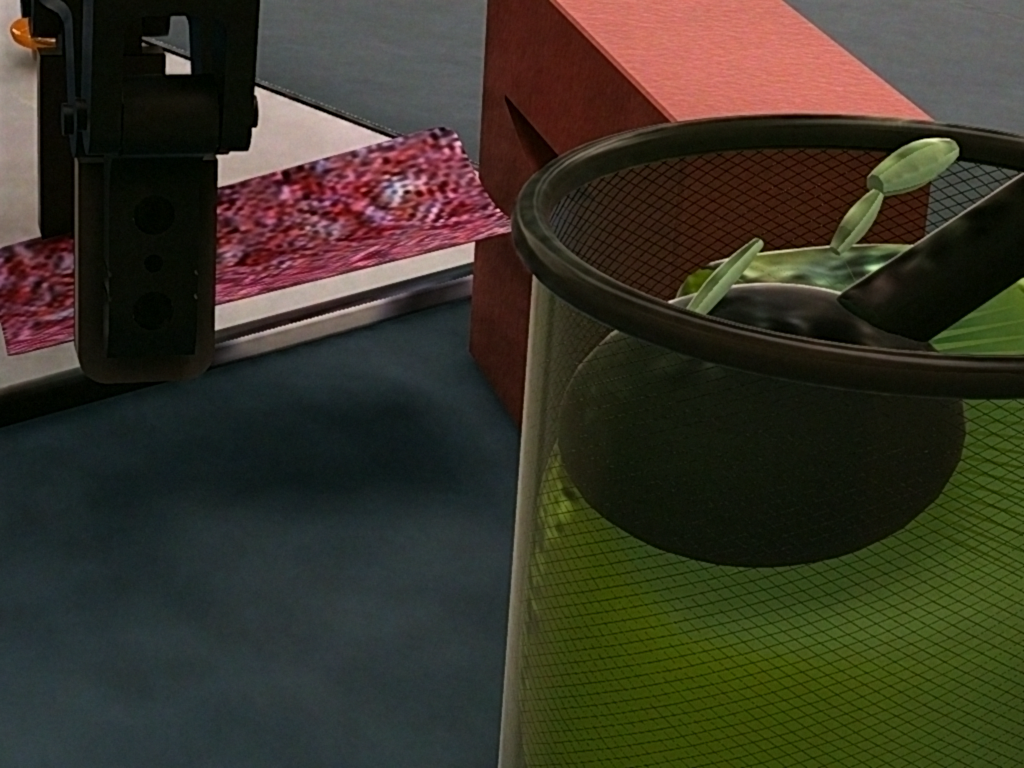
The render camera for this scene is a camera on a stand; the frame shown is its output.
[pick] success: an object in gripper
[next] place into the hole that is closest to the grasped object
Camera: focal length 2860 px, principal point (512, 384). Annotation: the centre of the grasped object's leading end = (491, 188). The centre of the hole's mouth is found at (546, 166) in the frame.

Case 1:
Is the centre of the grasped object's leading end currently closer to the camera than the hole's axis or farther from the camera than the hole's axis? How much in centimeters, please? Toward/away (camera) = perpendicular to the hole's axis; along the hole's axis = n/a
0.1 cm farther
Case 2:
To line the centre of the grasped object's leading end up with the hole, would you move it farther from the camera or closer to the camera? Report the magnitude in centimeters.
0.1 cm closer
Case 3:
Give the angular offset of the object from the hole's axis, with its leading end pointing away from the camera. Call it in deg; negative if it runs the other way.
-5
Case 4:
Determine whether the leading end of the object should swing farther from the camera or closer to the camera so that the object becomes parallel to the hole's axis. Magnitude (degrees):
5° farther
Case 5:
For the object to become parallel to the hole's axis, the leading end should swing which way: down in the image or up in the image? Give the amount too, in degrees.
12° down
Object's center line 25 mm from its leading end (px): (353, 224)
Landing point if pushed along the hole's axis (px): (545, 186)
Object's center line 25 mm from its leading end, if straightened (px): (351, 193)
